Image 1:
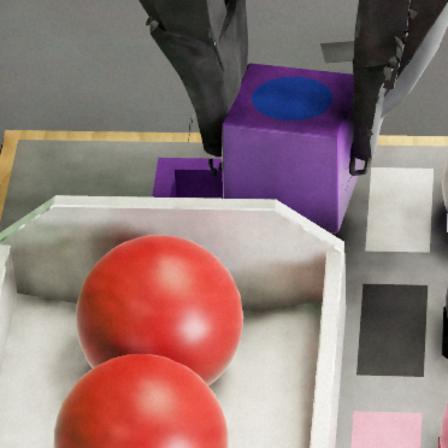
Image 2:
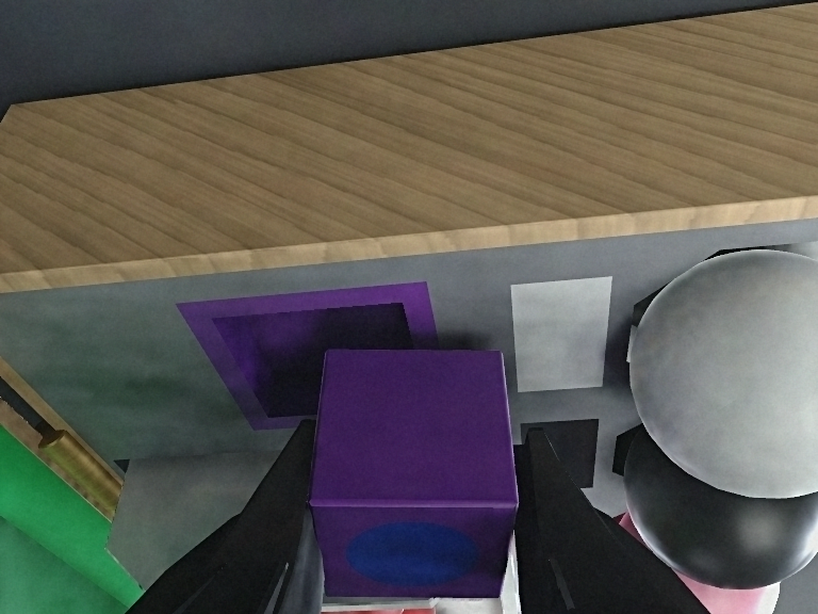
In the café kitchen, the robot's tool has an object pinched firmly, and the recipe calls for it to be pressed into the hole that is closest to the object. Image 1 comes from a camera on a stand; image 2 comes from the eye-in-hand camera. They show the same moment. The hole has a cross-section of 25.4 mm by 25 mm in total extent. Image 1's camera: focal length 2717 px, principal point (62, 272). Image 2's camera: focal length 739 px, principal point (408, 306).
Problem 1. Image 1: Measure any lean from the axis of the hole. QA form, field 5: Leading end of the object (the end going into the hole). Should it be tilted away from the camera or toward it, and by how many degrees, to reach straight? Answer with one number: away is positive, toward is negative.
6.5°
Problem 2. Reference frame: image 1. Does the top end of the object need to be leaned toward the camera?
Yes
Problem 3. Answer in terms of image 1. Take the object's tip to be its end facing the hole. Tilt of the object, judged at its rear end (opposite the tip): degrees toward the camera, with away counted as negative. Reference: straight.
-6.5°
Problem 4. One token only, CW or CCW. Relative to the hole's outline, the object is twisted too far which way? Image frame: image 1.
CW
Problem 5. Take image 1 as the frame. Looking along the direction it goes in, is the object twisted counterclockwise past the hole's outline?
No.
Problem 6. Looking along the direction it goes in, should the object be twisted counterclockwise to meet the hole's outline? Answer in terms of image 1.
Yes.
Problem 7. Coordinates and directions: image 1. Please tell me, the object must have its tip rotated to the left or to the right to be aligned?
To the right.
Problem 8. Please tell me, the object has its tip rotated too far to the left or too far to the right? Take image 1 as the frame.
Too far to the left.
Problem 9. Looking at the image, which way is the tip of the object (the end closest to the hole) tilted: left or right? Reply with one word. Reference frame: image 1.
left
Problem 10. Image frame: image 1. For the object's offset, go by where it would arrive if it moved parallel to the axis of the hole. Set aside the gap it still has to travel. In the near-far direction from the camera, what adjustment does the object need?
Move it farther from the camera.
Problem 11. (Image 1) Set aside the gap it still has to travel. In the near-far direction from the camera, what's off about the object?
It's too near the camera.
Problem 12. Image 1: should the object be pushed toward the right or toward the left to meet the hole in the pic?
toward the left
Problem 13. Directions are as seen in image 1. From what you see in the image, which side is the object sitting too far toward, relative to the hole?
The right
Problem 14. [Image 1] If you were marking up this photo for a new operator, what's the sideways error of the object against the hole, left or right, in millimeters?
Right, 12 mm
